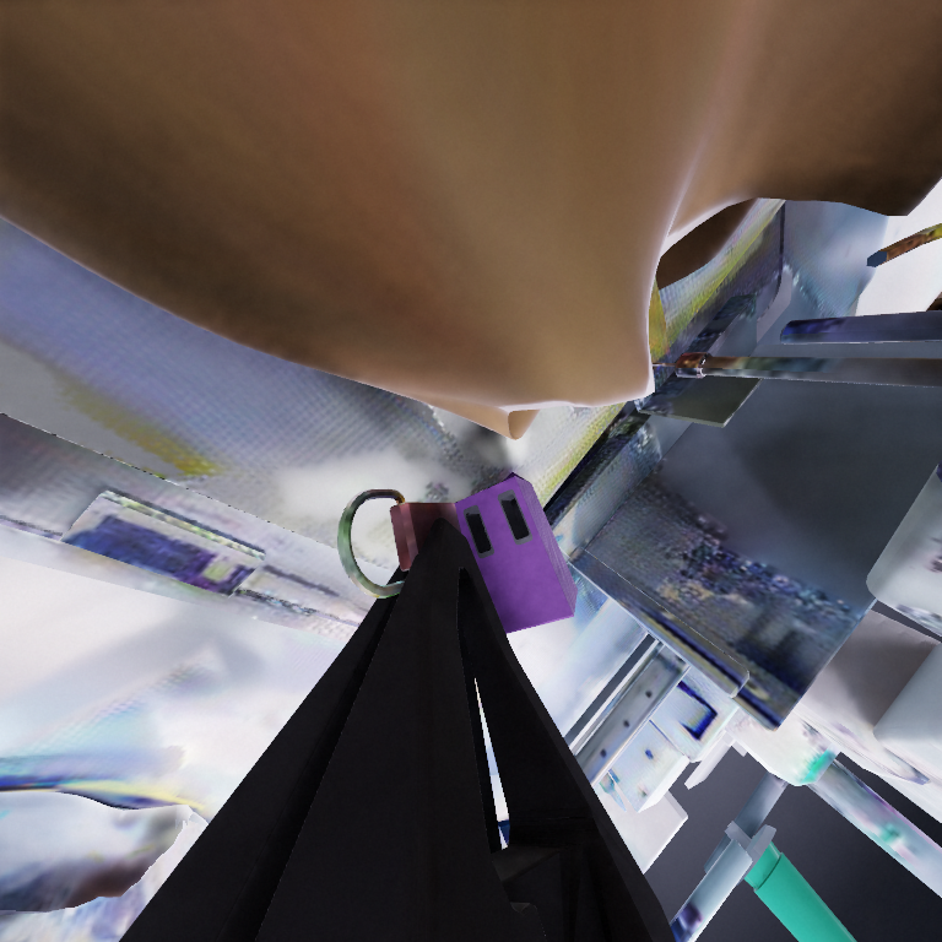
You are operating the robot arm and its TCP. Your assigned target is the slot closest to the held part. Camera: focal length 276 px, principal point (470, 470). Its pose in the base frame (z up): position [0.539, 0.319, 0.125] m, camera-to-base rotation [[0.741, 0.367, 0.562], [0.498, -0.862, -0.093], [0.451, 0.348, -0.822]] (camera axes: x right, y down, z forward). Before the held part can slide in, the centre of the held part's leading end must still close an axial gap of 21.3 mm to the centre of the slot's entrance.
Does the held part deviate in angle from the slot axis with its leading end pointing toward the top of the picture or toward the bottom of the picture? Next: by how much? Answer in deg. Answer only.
Up, 1°
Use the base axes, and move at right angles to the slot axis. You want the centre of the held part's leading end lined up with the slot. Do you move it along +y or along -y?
-y
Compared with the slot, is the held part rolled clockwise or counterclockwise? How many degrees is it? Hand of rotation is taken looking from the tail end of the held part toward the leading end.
Clockwise, 7°
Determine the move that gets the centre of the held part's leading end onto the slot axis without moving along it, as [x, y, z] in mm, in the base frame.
[0.9, -2.4, 1.5]
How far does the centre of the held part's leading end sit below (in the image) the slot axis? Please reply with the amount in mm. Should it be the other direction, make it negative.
-3.0
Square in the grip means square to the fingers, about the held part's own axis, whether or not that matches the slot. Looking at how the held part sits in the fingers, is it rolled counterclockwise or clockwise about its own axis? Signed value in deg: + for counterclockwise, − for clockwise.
-7
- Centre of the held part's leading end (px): (454, 526)
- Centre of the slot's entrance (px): (478, 531)
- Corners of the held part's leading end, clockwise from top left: (442, 505), (455, 501), (466, 549), (453, 552)
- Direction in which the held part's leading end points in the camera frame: [0.39, 0.10, 0.92]
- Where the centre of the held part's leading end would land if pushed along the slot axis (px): (477, 523)
